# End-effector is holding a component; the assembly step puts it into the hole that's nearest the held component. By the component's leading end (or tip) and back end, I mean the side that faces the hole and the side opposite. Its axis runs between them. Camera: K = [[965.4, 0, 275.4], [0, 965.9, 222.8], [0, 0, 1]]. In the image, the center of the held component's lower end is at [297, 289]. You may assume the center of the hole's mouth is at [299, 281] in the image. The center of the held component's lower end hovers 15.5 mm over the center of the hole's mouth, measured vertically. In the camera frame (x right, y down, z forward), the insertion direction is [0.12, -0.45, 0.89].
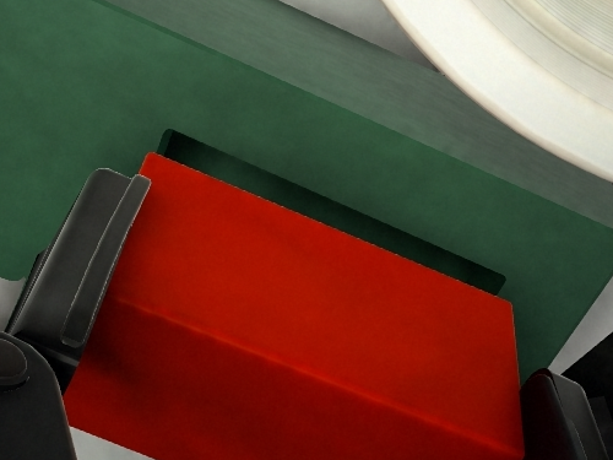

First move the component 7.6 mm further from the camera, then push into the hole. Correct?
No. Swing the component's back end 12° nearer to the camera, pivoting on its leading end. Then make that move, and guide it straight in.
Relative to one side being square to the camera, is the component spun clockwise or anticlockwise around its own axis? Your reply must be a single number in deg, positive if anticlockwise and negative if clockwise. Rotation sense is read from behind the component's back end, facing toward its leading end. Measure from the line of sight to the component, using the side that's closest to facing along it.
-16
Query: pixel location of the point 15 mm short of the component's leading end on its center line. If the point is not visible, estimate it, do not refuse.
[284, 361]
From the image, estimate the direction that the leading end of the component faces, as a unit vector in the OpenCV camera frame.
[0.14, -0.62, 0.77]
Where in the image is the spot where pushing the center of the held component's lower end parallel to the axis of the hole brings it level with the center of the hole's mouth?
[306, 242]
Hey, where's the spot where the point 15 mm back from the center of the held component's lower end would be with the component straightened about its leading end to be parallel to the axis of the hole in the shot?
[287, 344]
